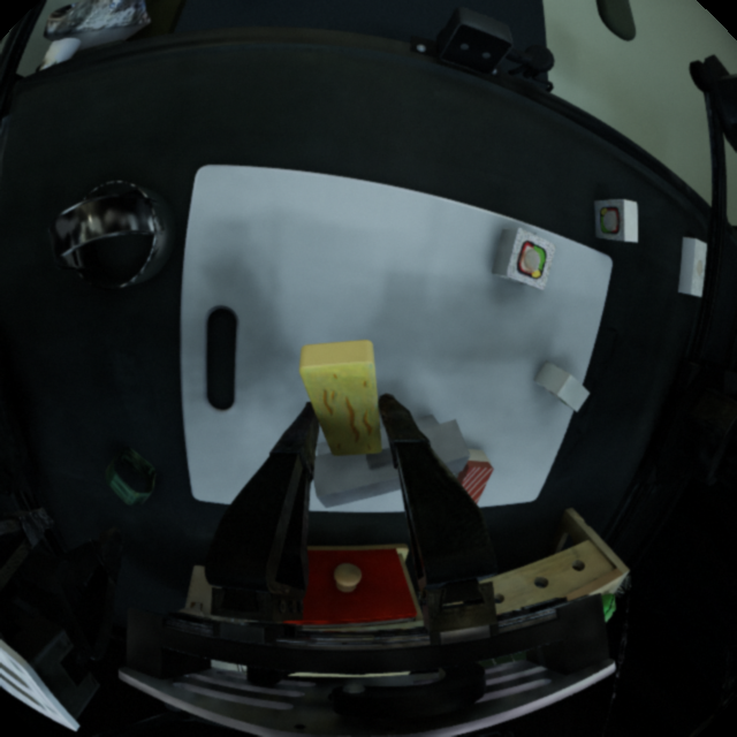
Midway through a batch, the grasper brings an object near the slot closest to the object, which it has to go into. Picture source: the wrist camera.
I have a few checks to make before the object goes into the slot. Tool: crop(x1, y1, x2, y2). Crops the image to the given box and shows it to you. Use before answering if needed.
crop(250, 330, 490, 570)
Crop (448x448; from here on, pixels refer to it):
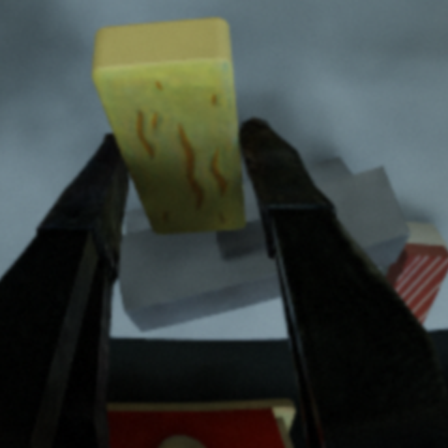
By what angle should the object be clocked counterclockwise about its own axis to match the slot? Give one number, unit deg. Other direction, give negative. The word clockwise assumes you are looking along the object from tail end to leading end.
11
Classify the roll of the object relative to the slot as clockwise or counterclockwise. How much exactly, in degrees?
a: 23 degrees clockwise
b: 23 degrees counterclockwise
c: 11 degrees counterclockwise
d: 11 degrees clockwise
d
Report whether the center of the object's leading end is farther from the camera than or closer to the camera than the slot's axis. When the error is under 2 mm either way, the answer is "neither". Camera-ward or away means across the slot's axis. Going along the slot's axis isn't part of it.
closer
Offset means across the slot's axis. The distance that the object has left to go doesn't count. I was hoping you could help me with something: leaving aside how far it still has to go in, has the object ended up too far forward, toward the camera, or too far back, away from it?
forward
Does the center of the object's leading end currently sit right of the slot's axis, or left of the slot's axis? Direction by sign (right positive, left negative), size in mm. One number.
-16.4
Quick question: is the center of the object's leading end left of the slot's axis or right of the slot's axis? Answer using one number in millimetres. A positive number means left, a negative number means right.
16.4
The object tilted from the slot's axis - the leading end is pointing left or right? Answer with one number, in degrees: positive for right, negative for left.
0
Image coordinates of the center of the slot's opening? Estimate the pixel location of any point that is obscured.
(257, 235)
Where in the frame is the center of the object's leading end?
(199, 216)
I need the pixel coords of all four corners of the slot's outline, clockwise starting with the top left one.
(214, 230), (291, 210), (301, 240), (222, 261)
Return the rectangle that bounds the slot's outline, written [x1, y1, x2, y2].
[214, 210, 301, 261]
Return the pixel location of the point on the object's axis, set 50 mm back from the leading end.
(176, 119)
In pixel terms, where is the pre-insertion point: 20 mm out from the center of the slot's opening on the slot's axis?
(256, 211)
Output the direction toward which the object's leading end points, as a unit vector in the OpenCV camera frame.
[0.07, 0.60, 0.80]
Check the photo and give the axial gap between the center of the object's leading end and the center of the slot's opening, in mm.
32.1 mm
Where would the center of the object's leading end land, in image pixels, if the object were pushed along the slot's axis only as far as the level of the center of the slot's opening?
(209, 254)
